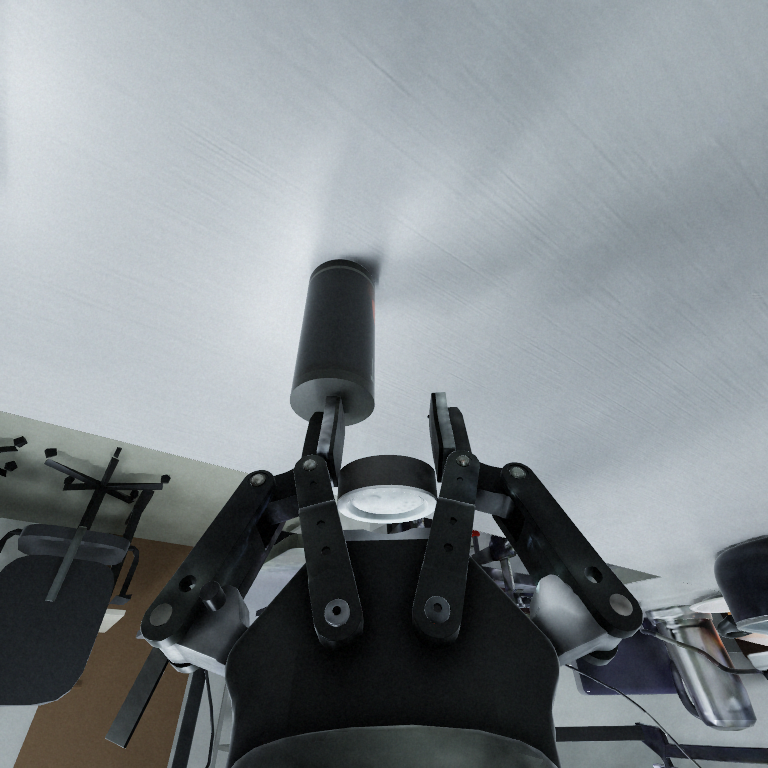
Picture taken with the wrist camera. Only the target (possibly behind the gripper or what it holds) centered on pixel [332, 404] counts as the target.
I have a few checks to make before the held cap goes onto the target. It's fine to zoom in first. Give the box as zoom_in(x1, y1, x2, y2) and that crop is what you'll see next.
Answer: zoom_in(200, 220, 560, 580)
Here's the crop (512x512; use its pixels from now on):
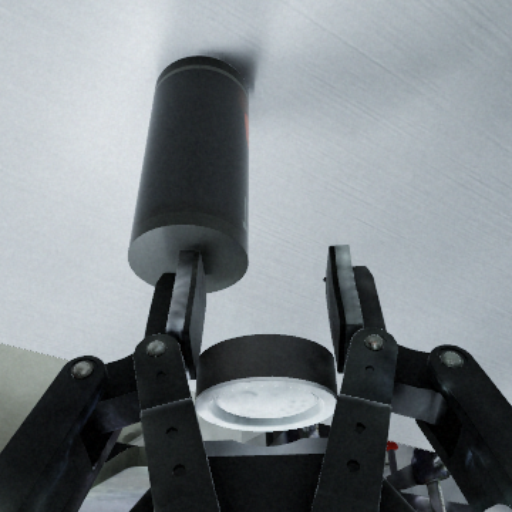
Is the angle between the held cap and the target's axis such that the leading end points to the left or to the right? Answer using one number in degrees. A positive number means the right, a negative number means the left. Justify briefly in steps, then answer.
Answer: Leading end at [265, 365]
10 mm back along its center line: [266, 398]
If it were straight, that would be at [266, 398]
The difference has a component of 0.1 px to the right
At about 3.51 px/mm, that's 0.1 / 3.51 = 0.0 mm
Its rear end leans asin(0.0 / 10) = 0° that way
So: 0
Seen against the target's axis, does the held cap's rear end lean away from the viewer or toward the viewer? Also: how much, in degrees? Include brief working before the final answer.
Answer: If it were straight, the held cap would be seen about 65° from end-on
It's seen about 66° from end-on
Its rear end leans 66 - 65 = 1° away from the viewer, so its leading end points toward the viewer
So: away, 1°
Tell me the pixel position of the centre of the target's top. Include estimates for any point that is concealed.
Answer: [188, 262]
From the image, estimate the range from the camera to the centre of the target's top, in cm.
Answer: 19.2 cm
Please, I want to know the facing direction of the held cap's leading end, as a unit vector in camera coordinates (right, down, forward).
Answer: [-0.01, -0.80, 0.60]
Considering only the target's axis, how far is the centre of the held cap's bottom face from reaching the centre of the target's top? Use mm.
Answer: 37.5 mm
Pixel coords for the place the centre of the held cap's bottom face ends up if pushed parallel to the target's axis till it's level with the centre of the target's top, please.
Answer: [264, 261]
